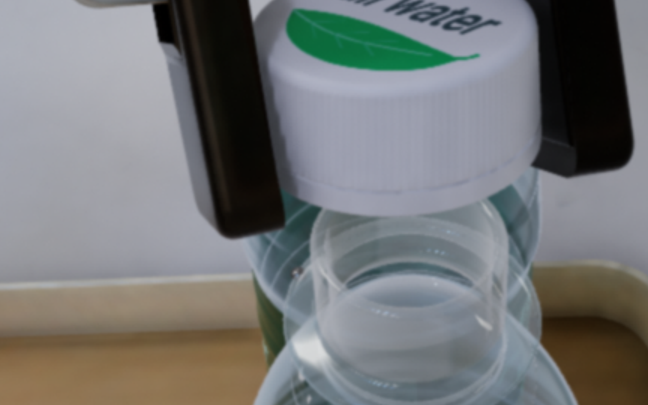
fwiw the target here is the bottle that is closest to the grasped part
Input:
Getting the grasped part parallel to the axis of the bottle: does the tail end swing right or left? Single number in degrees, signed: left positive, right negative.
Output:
-1

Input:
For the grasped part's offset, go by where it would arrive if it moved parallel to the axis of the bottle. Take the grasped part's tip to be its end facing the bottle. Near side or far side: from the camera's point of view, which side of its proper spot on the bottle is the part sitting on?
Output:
Near side

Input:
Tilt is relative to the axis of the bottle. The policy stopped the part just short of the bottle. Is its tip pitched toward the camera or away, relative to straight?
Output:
Its tip is pitched toward the camera.

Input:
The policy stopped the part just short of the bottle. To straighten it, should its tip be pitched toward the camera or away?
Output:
Its tip should be pitched away from the camera.
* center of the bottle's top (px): (408, 238)
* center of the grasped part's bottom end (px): (395, 137)
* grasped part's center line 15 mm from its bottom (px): (389, 22)
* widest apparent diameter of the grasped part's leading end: 287 px
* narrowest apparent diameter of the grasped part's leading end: 147 px
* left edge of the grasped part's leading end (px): (254, 143)
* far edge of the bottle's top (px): (405, 166)
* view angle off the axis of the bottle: 40°
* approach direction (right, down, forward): [0.13, 0.71, 0.69]
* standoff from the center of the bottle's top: 2.2 cm
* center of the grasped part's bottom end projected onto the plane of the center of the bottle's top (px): (399, 261)
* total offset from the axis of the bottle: 0.4 cm
